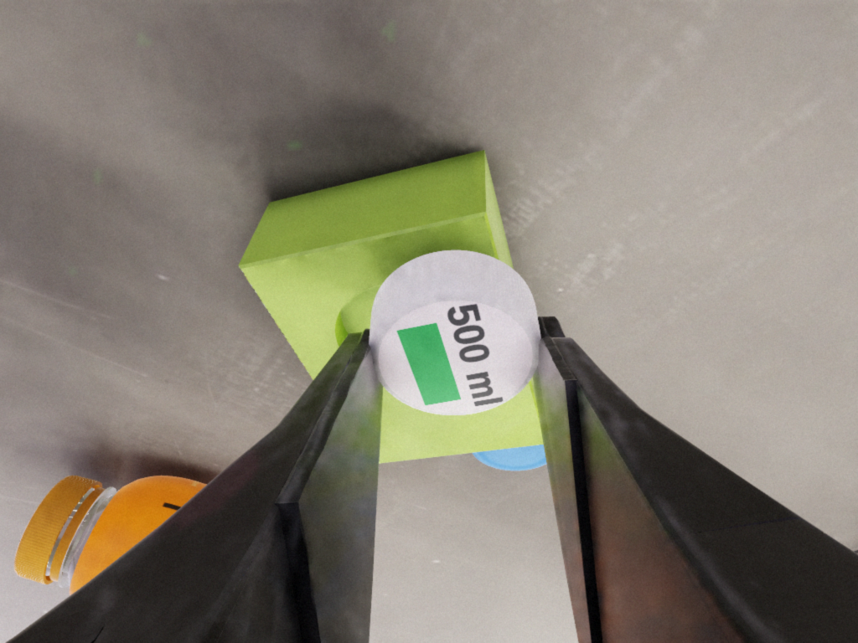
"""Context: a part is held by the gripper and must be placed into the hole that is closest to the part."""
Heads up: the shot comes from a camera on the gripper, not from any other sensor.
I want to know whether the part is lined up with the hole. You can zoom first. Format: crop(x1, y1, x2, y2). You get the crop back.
crop(230, 20, 700, 490)
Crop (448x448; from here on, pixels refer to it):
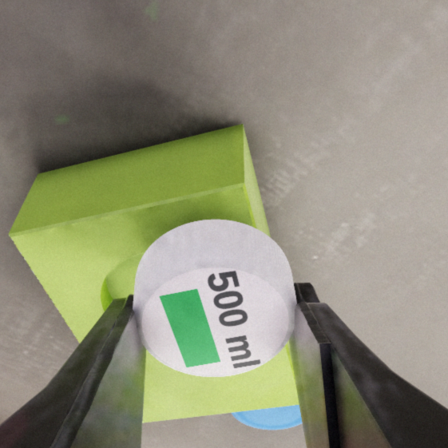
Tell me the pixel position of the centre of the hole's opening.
[170, 303]
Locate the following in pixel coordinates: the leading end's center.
[213, 285]
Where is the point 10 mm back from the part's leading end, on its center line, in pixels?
[214, 317]
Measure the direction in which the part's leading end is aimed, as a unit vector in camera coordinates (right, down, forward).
[0.01, -0.63, 0.78]
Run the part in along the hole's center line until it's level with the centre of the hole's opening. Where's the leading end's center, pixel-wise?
[214, 243]
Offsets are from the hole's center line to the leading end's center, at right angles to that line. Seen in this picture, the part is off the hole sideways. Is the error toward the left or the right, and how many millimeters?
Toward the right, 9.6 mm
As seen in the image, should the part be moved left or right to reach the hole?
Left
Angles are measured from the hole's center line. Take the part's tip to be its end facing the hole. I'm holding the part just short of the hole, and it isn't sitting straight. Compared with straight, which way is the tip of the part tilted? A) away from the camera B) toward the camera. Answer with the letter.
A
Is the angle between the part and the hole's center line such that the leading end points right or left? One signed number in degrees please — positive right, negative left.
-3
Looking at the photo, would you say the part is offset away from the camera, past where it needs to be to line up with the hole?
No
